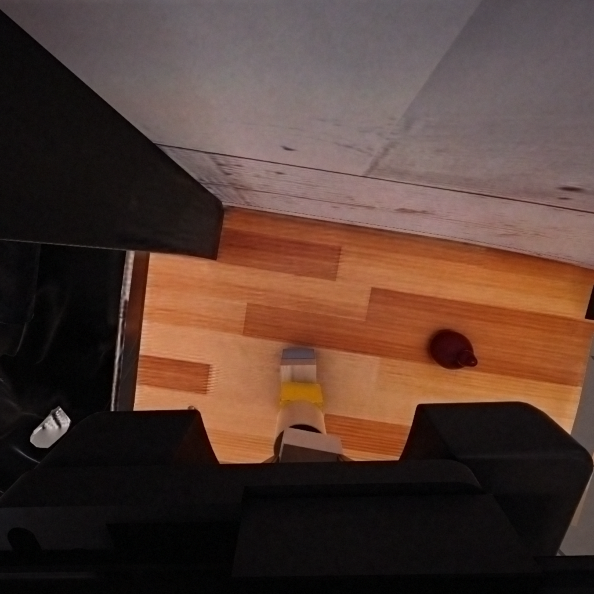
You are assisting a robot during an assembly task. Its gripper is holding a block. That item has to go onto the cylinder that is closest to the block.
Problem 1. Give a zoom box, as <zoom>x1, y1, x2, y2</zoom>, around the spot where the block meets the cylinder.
<zoom>230, 380, 360, 510</zoom>
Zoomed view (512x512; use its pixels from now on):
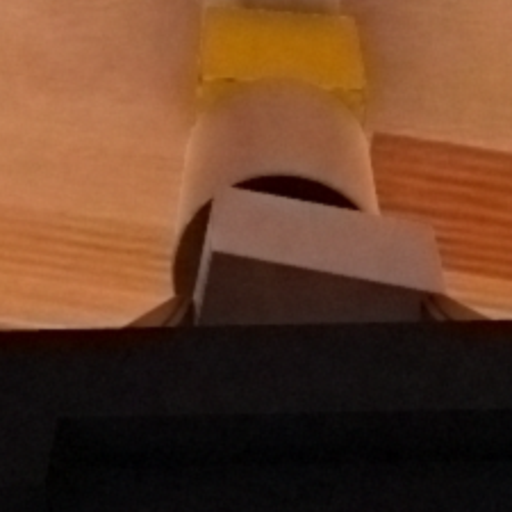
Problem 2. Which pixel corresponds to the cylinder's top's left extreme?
(169, 279)
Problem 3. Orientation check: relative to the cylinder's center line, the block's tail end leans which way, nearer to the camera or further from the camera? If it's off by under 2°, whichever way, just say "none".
none
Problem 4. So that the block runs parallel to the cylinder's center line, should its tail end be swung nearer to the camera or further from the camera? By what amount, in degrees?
0.3° nearer
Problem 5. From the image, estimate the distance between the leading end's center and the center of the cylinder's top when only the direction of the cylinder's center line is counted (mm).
5.1
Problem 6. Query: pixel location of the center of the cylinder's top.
(279, 276)
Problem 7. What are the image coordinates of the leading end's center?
(303, 303)
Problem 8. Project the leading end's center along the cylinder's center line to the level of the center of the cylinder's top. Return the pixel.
(302, 279)
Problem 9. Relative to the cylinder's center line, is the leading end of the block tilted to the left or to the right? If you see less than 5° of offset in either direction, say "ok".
ok
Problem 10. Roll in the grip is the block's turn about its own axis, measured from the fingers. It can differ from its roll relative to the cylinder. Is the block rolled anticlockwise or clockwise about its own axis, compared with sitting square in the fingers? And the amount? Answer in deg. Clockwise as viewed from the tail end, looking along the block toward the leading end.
12.9° clockwise
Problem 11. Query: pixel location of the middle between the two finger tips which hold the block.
(299, 324)
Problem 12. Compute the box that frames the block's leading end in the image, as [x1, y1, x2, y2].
[176, 182, 433, 420]
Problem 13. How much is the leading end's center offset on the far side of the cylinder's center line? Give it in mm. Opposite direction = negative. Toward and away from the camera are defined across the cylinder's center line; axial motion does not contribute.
0.5
